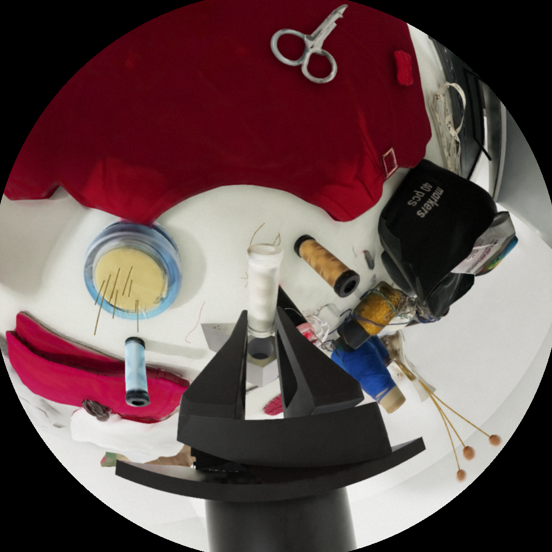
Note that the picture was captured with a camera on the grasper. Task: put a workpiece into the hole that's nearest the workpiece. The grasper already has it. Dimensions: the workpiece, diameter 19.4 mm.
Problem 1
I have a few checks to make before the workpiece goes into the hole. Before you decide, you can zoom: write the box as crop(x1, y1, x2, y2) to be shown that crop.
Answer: crop(160, 210, 360, 410)
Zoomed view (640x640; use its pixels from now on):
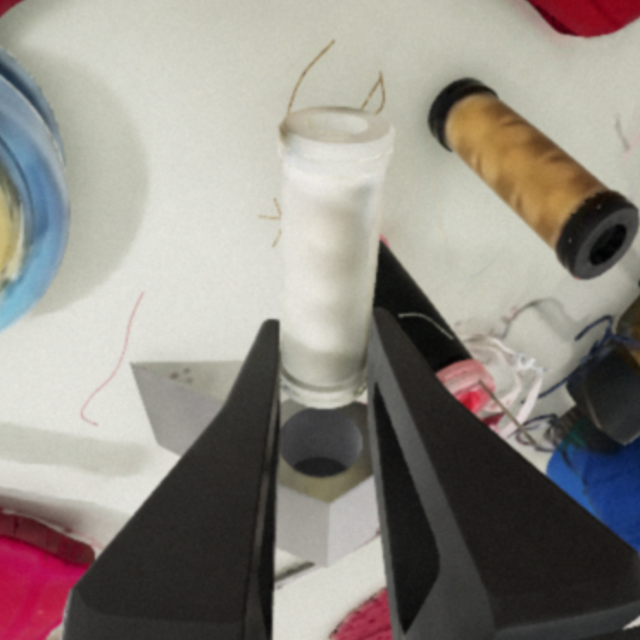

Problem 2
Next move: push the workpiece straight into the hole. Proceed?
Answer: Not yet. Swing the workpiece's rear end 9.2° nearer to the camera, pivoting on its leading end. Then push it straight in.
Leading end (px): (322, 378)
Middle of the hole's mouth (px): (320, 441)
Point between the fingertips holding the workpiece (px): (323, 334)
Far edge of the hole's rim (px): (320, 407)
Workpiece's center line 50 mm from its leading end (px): (334, 162)
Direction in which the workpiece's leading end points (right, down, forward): [-0.08, 0.88, 0.47]
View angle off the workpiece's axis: 46.5°
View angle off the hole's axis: 31.6°
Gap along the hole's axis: 0.0254 m
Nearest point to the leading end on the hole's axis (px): (321, 379)
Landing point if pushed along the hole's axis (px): (321, 440)
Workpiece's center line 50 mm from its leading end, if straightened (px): (328, 185)
